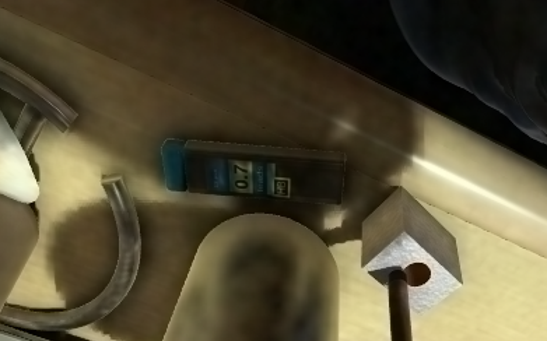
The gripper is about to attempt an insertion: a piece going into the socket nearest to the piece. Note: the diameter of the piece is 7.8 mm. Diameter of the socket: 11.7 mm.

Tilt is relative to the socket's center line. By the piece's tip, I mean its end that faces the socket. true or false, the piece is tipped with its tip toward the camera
true

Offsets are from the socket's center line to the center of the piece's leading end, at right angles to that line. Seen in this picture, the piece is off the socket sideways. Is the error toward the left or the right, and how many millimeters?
Toward the left, 8.0 mm

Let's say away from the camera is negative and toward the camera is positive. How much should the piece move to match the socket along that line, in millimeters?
-1.9 mm

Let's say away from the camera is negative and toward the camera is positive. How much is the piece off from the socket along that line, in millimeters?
+1.9 mm
